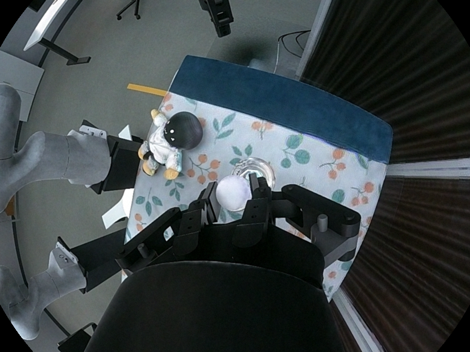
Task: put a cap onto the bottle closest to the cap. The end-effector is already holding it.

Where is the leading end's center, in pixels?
[235, 194]
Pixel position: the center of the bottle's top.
[250, 181]
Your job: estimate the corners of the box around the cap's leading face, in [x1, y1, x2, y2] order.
[218, 178, 253, 212]
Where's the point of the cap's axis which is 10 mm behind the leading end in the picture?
[233, 192]
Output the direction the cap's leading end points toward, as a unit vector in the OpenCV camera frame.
[0.17, 0.26, 0.95]
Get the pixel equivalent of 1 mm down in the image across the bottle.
1.0
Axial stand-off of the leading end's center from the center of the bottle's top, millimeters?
Unclear from nearly end-on: probably 10 to 29 mm. A look from the side would settle it.
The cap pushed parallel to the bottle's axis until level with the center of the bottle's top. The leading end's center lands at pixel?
[238, 192]
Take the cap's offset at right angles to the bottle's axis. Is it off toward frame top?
No
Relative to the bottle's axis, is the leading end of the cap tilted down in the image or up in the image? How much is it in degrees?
Down, 15°
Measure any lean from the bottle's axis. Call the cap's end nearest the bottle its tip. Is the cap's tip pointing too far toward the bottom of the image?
Yes
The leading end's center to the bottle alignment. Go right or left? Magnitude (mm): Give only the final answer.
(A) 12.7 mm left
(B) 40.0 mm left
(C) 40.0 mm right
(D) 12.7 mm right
D
